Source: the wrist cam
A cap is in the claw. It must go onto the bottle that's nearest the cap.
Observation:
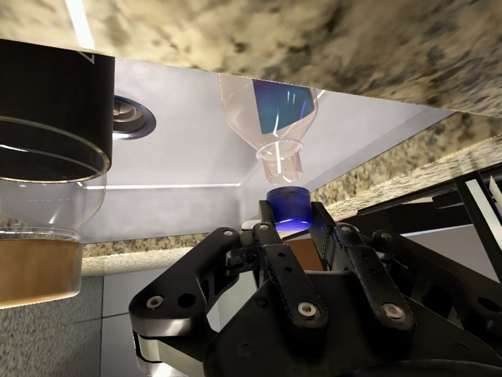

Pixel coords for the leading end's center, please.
(287, 194)
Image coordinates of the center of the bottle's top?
(284, 178)
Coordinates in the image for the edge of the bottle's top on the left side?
(265, 181)
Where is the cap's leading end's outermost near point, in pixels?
(286, 186)
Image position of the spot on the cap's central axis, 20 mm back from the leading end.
(289, 222)
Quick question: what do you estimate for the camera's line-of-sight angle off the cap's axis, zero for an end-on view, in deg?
68.6°
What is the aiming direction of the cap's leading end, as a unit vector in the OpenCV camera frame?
[-0.01, -0.92, 0.40]
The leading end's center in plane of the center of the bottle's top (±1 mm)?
No
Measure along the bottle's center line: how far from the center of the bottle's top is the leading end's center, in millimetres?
8.2 mm
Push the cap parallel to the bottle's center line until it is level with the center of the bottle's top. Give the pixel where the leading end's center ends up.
(285, 183)
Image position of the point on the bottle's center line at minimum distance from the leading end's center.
(286, 189)
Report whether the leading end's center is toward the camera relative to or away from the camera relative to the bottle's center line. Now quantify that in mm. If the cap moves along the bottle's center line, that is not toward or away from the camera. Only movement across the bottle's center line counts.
Away, 12.9 mm
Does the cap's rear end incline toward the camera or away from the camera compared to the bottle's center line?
Toward
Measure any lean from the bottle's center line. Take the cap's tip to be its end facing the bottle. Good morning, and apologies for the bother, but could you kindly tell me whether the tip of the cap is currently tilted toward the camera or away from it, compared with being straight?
Away
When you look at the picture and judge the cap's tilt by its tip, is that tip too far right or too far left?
The tip is too far right.
